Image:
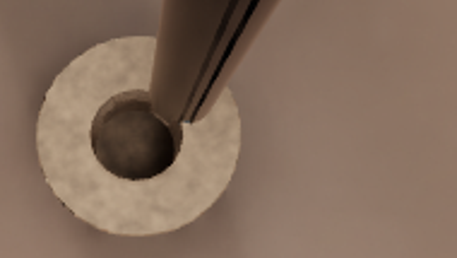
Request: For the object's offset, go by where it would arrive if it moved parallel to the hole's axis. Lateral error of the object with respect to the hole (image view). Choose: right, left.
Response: Right
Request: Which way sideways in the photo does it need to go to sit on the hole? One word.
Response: left
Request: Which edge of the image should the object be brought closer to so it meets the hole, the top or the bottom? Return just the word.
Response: bottom
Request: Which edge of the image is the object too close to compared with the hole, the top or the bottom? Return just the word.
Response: top
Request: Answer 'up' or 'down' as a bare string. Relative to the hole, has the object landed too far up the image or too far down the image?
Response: up
